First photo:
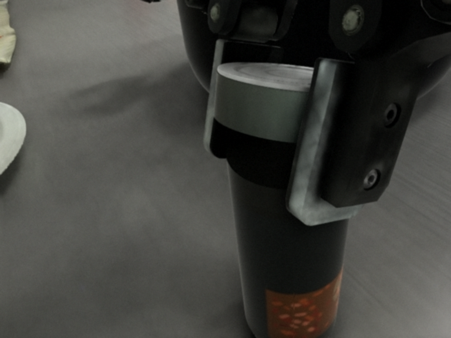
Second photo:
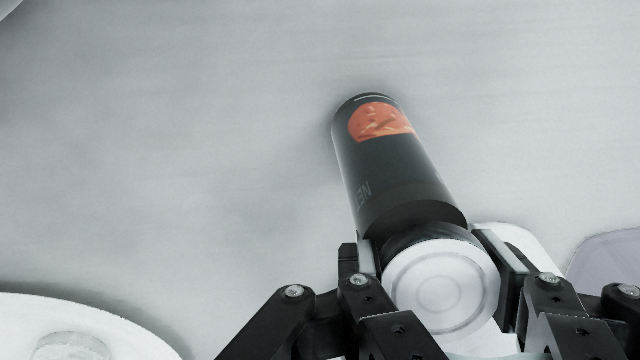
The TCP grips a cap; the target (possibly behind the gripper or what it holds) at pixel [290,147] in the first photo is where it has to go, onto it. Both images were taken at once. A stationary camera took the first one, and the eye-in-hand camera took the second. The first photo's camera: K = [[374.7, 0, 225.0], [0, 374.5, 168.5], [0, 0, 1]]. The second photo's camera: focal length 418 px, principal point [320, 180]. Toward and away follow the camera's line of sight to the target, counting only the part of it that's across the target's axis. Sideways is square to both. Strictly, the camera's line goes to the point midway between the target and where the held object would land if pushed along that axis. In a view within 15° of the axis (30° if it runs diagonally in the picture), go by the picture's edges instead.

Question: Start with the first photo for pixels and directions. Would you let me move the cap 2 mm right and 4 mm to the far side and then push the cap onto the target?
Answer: No. Swing the cap's rear end 9 deg left and 16 deg to the near side, pivoting on its leading end. Then make that move, and guide it straight on.
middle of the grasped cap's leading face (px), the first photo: [284, 120]
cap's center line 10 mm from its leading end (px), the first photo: [290, 84]
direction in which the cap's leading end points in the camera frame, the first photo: [-0.09, 0.92, 0.38]
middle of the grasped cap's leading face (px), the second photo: [430, 272]
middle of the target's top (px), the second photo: [414, 241]
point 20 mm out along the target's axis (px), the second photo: [431, 284]
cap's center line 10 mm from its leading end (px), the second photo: [436, 289]
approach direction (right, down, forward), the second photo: [-0.11, -0.59, 0.80]
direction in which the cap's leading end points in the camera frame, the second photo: [0.02, -0.34, 0.94]
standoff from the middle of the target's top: 12 mm
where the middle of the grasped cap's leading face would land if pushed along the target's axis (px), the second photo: [419, 248]
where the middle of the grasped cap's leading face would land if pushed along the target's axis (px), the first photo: [285, 155]
